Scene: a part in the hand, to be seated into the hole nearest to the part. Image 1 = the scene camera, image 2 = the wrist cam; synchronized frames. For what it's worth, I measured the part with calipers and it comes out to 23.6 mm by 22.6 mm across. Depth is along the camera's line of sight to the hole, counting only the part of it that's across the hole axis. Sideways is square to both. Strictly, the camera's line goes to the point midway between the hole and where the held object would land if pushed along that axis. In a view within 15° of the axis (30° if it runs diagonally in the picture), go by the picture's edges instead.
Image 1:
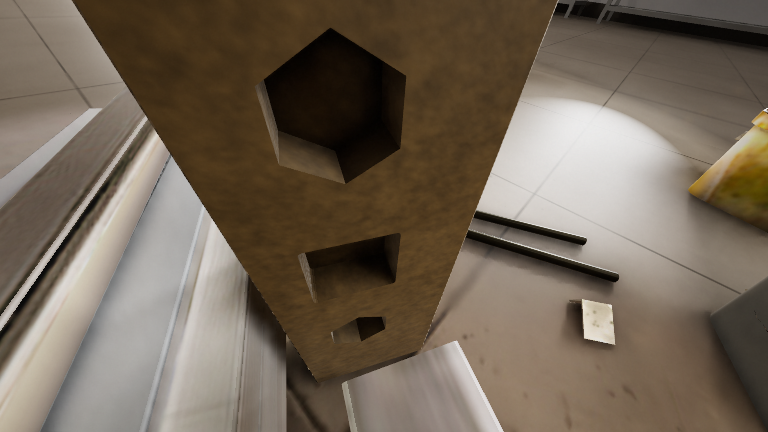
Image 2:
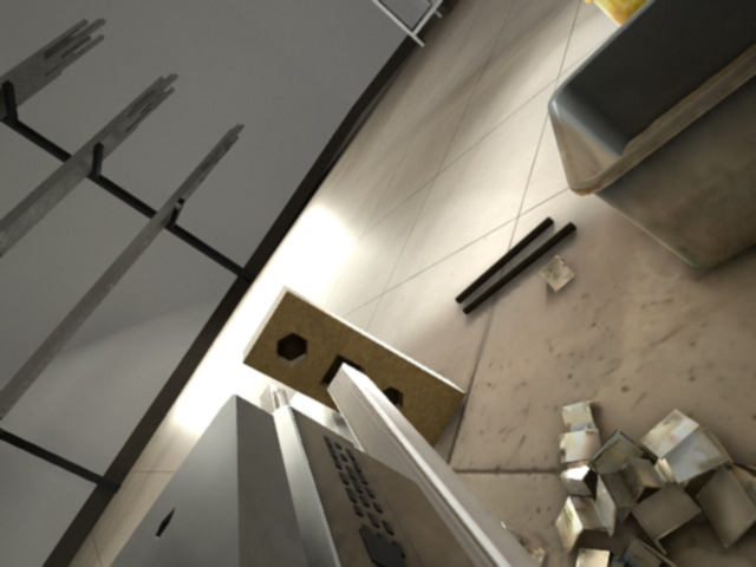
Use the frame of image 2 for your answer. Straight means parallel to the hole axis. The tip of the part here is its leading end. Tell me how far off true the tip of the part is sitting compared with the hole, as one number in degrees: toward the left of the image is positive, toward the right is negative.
2°
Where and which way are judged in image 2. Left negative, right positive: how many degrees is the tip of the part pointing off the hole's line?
-2°
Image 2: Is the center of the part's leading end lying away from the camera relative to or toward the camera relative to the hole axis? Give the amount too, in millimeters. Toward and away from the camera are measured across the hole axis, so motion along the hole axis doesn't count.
Toward, 6 mm
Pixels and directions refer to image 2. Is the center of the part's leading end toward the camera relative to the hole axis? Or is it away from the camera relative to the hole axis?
Toward
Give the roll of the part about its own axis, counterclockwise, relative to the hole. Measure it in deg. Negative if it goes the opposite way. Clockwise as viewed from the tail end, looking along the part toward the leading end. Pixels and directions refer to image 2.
-1
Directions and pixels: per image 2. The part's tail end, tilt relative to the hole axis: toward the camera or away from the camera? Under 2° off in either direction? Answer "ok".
ok
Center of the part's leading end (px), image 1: (398, 376)
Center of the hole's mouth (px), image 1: (354, 270)
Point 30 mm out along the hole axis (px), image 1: (381, 377)
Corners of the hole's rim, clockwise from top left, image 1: (296, 254), (401, 232), (395, 282), (314, 303)
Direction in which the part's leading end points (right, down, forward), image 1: [-0.32, -0.68, 0.66]
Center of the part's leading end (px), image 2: (347, 382)
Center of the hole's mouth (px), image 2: (342, 376)
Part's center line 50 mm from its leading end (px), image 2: (363, 404)
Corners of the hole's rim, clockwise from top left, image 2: (337, 353), (365, 369), (347, 399), (319, 384)
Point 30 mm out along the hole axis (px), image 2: (350, 388)
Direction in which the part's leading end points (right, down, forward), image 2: [-0.27, -0.09, 0.96]
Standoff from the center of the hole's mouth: 32 mm
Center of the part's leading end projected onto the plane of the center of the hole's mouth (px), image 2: (339, 370)
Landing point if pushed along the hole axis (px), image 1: (363, 259)
